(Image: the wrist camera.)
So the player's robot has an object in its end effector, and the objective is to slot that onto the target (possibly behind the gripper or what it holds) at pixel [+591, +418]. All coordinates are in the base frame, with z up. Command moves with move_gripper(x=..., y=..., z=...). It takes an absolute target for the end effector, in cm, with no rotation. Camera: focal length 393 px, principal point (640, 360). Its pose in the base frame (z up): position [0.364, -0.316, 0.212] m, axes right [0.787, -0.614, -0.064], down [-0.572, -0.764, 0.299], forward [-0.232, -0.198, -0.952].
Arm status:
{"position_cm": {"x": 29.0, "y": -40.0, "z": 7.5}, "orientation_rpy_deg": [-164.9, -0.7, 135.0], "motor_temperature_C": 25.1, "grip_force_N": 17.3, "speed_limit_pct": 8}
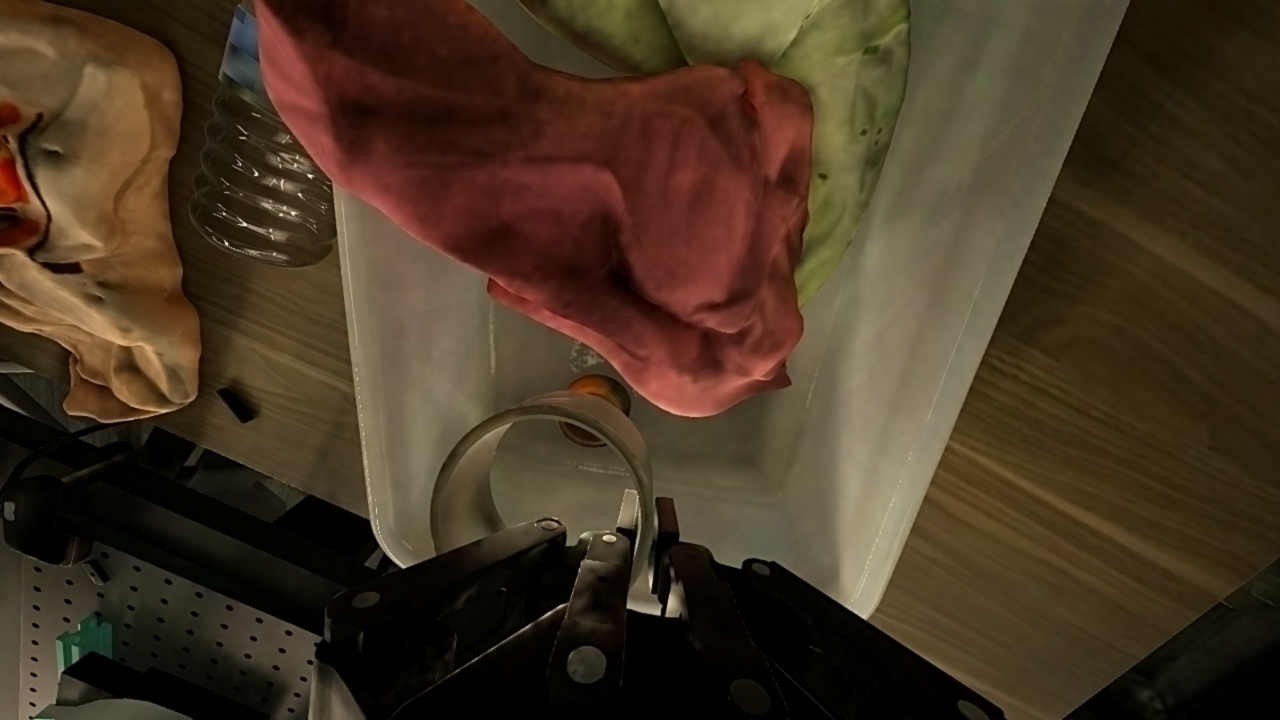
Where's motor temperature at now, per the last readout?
25.1 C

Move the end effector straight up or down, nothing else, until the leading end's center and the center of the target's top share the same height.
move_gripper(x=29.0, y=-40.0, z=0.8)

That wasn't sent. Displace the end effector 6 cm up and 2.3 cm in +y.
move_gripper(x=29.0, y=-37.7, z=13.5)
